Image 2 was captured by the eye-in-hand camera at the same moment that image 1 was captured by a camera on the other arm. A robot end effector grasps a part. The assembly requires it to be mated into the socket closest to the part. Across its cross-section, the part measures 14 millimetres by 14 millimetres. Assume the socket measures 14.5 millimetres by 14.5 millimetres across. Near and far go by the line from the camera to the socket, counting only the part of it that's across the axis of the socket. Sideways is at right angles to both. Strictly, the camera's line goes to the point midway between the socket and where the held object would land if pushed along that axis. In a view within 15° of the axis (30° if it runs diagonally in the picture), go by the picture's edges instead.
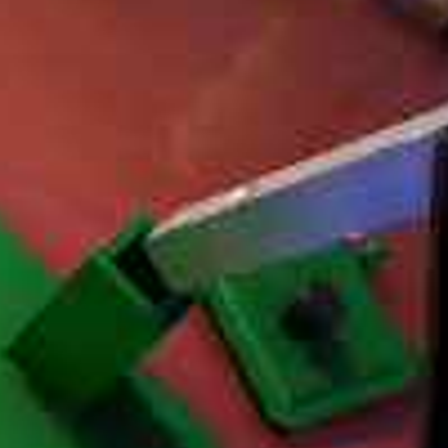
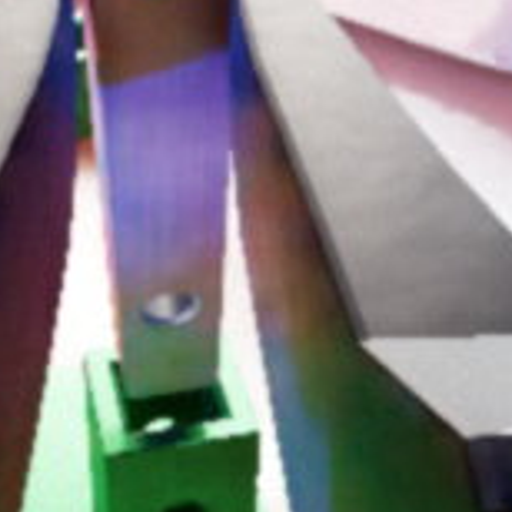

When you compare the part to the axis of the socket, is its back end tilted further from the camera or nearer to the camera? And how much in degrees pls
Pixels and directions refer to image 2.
Nearer, 18.6°

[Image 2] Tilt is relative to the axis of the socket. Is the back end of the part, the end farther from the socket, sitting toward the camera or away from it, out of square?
Toward the camera

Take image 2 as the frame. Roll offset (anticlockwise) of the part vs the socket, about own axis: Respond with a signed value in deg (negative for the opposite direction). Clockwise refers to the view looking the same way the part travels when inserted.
-1.5

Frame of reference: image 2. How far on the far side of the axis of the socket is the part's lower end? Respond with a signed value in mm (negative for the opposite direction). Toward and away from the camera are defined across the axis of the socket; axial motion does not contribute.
0

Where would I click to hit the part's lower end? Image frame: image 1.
[169, 254]

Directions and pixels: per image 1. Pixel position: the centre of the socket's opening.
[154, 269]

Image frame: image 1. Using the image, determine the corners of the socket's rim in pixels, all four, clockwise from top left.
[112, 260], [146, 229], [194, 278], [162, 310]

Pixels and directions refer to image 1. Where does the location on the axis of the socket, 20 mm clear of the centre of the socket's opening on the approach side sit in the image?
[202, 221]

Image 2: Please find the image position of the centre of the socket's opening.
[168, 389]

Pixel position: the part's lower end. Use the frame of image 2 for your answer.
[164, 358]

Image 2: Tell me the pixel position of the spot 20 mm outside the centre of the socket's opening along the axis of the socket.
[167, 293]

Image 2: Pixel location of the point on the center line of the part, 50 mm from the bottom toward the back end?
[158, 162]

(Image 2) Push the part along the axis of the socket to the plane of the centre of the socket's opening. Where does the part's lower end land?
[164, 390]

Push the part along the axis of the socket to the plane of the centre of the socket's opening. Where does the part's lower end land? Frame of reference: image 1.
[153, 271]
